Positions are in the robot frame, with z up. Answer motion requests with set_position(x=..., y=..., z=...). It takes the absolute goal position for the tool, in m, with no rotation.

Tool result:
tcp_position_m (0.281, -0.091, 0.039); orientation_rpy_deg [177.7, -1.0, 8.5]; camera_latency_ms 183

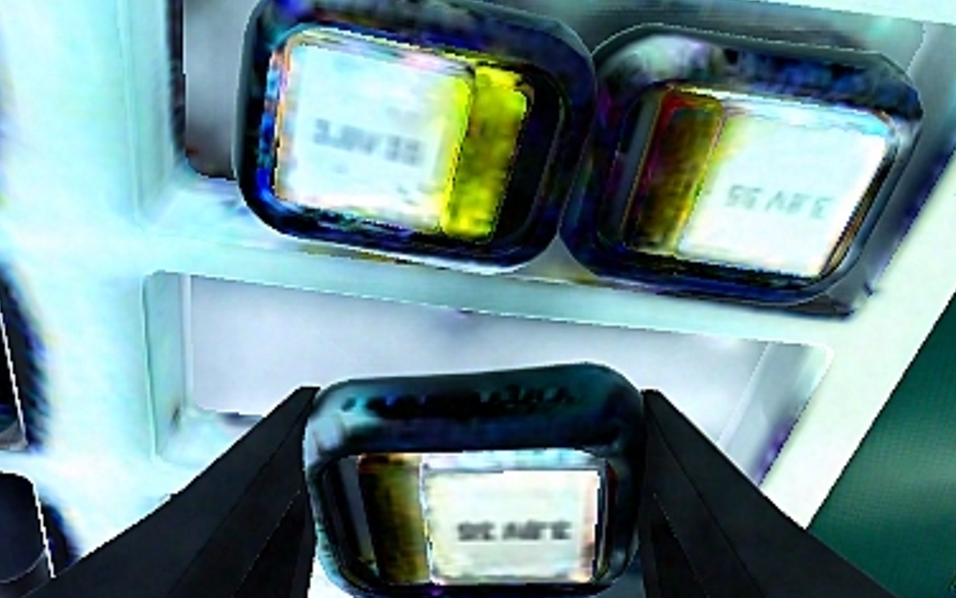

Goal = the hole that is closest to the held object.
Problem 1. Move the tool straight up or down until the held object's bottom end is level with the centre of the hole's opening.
set_position(x=0.281, y=-0.091, z=0.021)
